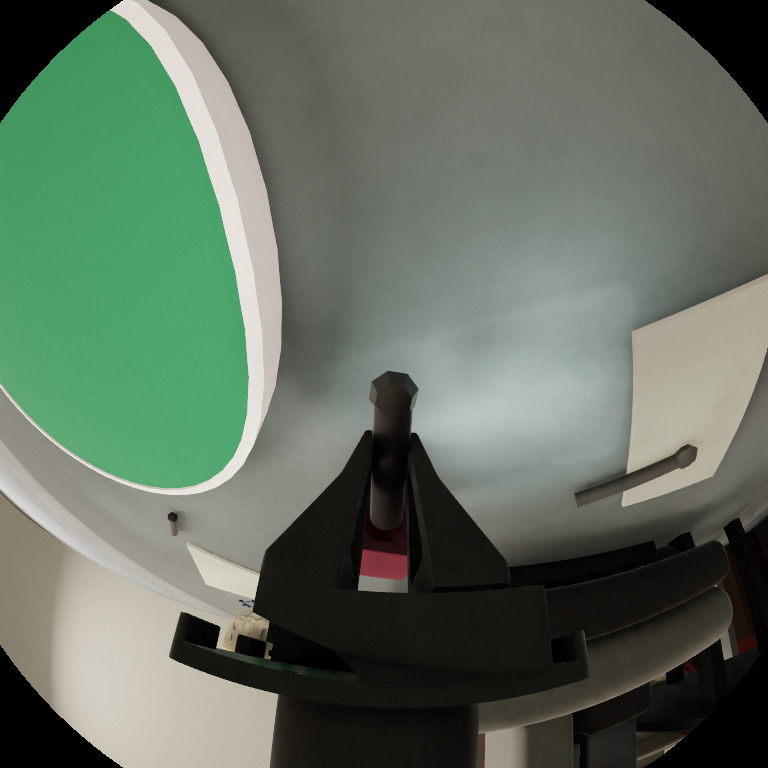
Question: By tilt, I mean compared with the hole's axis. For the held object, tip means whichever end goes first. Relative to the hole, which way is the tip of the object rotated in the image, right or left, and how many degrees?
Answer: Right, 12 degrees
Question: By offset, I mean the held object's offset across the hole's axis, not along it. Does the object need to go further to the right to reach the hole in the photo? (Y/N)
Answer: Y
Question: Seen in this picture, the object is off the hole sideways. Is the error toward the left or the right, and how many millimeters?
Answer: Toward the left, 0.9 mm
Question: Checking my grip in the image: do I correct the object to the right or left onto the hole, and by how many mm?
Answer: Right, 0.9 mm
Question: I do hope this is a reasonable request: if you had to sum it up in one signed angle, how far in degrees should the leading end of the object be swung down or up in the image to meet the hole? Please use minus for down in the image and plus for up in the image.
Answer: +20°
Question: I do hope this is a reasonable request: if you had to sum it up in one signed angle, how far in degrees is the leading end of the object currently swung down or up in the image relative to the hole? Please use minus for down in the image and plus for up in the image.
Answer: -20°
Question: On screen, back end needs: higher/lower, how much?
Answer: Lower, 20°
